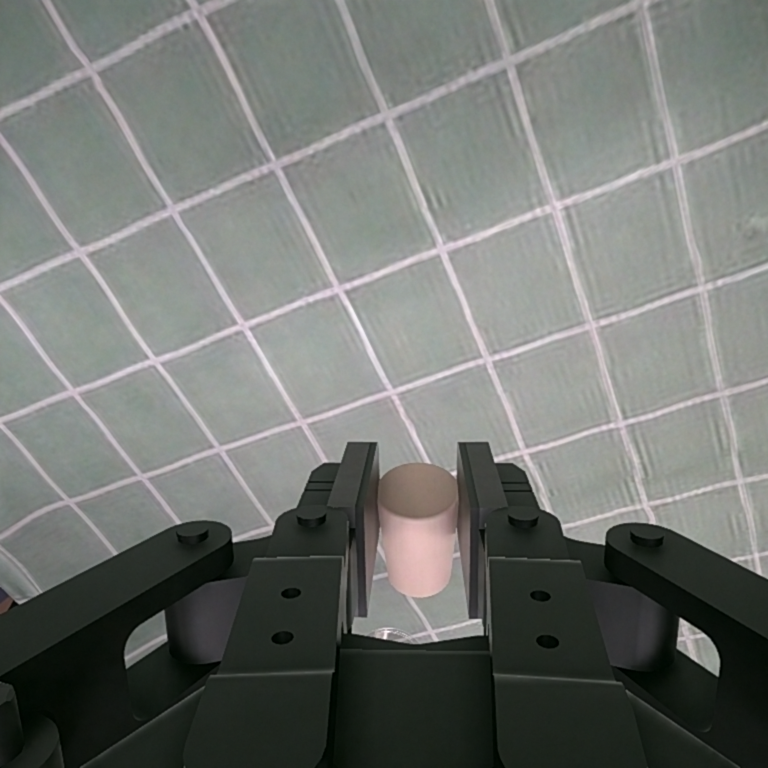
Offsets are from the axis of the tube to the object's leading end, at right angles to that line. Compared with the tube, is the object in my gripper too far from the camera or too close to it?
It's too far from the camera.
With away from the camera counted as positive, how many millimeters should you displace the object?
-3.3 mm
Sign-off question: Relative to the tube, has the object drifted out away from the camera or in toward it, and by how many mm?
Out away from the camera, 3.3 mm
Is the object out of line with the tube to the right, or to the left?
right
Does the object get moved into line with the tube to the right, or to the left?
left
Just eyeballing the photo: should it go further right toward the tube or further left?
It should go further left.
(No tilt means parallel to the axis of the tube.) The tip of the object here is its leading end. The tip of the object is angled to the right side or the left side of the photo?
It is angled to the right side.
